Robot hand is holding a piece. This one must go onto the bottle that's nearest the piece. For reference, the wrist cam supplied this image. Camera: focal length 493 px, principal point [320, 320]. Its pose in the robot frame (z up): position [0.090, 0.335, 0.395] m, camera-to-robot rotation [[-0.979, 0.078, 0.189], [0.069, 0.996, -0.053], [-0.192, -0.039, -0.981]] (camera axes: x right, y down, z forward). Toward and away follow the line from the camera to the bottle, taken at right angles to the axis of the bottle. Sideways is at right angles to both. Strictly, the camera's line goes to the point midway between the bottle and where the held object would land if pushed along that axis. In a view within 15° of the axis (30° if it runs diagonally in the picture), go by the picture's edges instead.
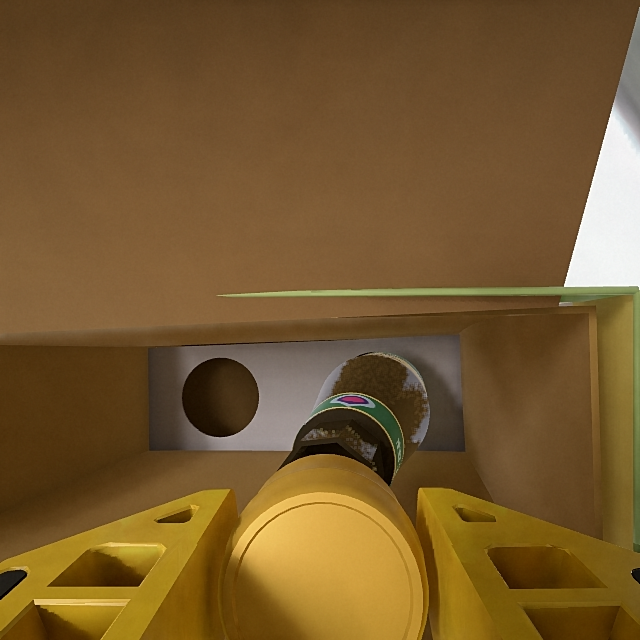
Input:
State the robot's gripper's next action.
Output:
Swing the piece's rear end 5° left and 10° away from the camera, pivoting on its leading end. Move the piece 5 mm left. Then guide it straight on.
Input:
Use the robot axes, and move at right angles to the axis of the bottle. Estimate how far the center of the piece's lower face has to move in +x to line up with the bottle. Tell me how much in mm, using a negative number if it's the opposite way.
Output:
5
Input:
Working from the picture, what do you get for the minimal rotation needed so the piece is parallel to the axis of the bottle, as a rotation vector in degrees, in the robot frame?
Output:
[-6, 10, 0]
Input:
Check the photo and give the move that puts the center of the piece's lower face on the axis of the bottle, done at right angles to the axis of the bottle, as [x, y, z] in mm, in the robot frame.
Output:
[4.7, -2.4, 0.0]
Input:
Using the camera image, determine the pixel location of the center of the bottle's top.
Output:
[325, 488]
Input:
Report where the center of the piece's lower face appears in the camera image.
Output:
[325, 534]
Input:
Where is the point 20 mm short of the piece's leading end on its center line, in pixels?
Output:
[324, 565]
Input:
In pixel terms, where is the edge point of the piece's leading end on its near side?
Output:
[362, 463]
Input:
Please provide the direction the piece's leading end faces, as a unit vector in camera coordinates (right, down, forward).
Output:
[0.03, 0.16, 0.99]
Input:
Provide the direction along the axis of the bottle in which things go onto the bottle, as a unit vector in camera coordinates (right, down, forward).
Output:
[0.19, 0.04, 0.98]
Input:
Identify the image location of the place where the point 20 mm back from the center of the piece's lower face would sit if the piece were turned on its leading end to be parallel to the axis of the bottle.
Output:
[305, 578]
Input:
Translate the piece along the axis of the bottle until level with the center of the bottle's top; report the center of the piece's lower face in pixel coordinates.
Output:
[343, 497]
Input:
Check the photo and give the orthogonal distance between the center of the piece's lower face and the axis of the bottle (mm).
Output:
5
